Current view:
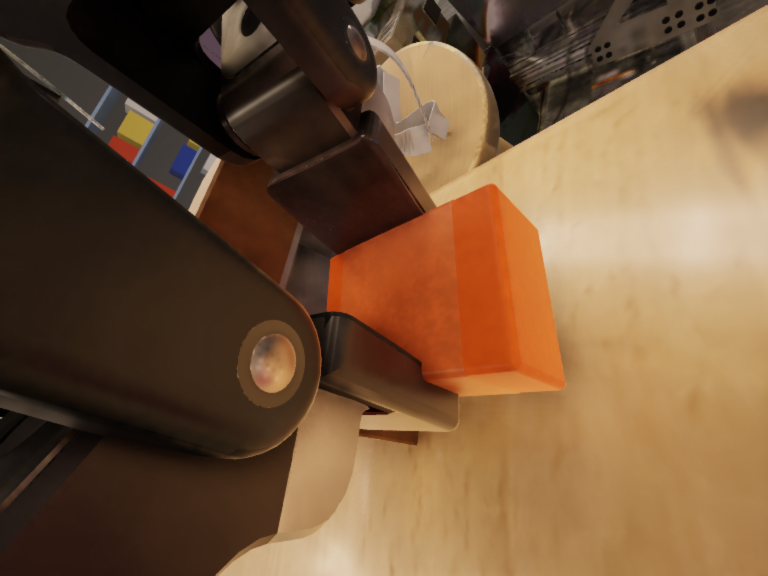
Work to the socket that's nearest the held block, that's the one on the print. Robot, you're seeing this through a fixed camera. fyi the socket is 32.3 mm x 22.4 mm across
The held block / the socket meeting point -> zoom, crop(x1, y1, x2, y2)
crop(190, 130, 590, 530)
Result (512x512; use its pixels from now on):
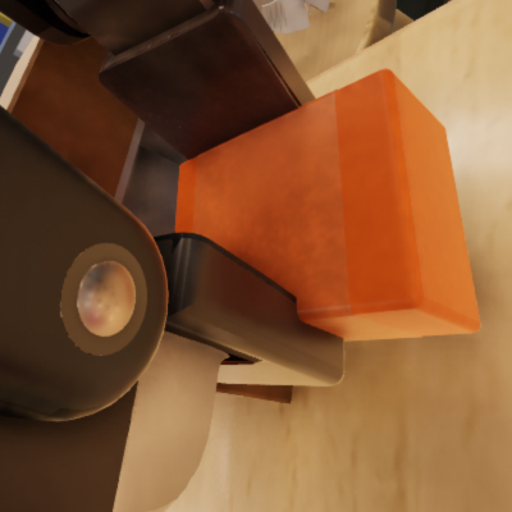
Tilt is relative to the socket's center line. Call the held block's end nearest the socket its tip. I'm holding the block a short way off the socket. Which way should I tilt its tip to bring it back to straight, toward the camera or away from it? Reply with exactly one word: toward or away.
away
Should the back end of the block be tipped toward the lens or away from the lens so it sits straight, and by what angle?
Toward the lens, 6°
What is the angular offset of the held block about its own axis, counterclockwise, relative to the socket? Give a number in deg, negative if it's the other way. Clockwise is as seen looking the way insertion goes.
7
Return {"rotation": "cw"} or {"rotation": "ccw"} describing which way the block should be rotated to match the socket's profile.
{"rotation": "cw"}
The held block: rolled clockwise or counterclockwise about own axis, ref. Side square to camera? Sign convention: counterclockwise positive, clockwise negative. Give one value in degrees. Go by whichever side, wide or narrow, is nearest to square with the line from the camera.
-21
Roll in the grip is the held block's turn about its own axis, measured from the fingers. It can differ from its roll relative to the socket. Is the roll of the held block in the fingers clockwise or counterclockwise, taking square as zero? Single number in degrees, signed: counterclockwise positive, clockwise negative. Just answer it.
8
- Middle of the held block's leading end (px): (214, 253)
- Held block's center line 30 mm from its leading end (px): (378, 214)
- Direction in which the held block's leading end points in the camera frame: [-0.74, 0.24, 0.63]
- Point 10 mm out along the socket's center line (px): (214, 193)
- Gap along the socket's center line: 7 mm
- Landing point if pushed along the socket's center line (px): (190, 259)
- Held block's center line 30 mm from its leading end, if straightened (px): (367, 218)
